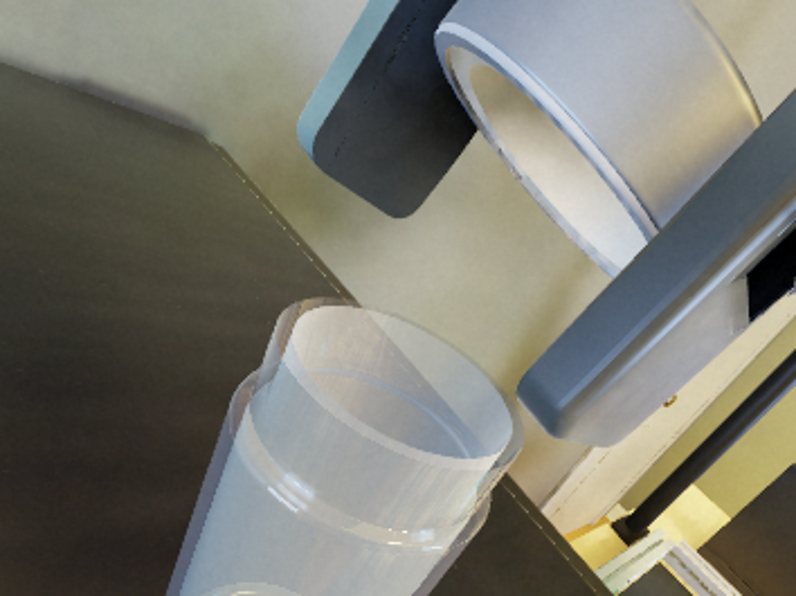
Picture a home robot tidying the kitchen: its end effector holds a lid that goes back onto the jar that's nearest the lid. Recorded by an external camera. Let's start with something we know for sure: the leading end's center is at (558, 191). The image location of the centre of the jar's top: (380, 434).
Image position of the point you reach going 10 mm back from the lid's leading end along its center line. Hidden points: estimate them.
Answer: (617, 128)

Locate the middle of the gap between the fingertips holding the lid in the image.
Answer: (437, 302)

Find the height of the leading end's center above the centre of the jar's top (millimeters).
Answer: 43 mm

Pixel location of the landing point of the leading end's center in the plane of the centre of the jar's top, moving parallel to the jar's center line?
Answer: (415, 430)

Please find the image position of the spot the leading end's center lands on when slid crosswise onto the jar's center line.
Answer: (525, 171)

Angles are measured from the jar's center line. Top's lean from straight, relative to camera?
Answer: 13° away from the camera.

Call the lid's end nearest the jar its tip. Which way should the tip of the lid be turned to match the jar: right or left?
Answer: Right

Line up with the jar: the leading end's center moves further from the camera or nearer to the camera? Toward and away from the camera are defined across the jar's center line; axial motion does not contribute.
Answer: nearer

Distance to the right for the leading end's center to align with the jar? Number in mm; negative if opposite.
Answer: -5
